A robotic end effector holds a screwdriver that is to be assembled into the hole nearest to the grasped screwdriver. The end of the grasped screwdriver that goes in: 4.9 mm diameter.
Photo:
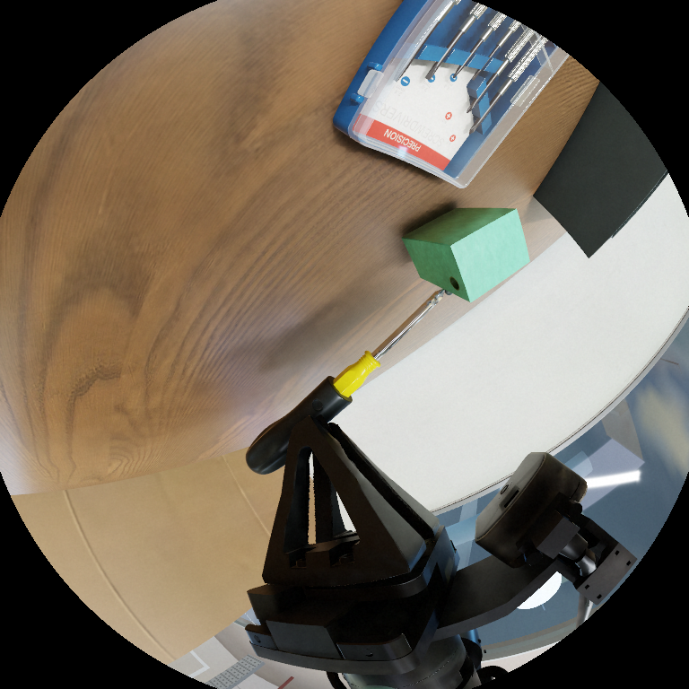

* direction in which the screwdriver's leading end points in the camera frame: [0.71, -0.69, -0.16]
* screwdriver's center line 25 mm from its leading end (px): (407, 325)
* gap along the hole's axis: 6.8 mm
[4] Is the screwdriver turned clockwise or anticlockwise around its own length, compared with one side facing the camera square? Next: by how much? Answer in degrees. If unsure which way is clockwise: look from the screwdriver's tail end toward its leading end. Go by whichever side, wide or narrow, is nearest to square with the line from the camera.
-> Hard to tell from this view: somewhere between 47° clockwise and 0°. A closer look or another angle would help.
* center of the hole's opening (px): (454, 283)
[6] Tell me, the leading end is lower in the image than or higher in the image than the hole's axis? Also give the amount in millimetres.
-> 0.3 mm higher
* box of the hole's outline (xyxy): [450, 277, 458, 289]
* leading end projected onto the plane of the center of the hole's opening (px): (454, 283)
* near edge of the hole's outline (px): (456, 282)
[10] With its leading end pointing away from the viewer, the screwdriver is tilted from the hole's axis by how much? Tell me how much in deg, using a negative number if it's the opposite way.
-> -5
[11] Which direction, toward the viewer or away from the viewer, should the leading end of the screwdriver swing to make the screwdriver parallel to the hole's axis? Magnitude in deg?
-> 5° away
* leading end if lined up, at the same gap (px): (444, 290)
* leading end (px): (443, 289)
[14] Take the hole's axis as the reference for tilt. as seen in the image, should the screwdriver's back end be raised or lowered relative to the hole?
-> it should be raised.
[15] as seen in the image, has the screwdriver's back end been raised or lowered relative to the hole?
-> it's been lowered.
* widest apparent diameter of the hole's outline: 14 px
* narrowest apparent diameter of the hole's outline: 5 px
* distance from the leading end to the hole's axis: 0.3 mm
